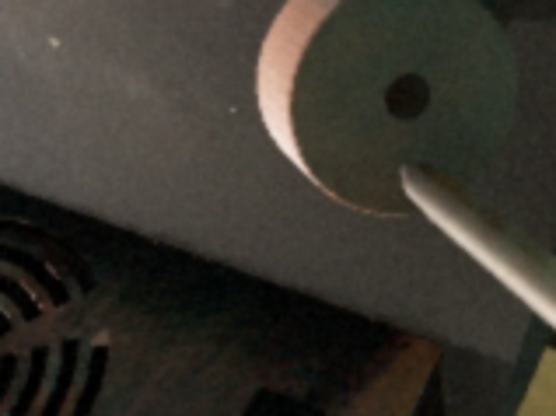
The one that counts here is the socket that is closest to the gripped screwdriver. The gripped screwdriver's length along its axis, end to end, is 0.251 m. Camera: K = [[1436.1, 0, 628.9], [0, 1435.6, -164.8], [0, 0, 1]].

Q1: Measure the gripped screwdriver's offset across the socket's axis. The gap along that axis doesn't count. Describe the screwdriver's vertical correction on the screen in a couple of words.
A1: Move it up
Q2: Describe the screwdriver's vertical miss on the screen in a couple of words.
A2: Too far down
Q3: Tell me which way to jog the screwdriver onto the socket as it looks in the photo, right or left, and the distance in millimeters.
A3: Right, 0.9 millimeters
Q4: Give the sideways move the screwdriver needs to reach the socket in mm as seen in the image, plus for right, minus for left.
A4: +0.9 mm
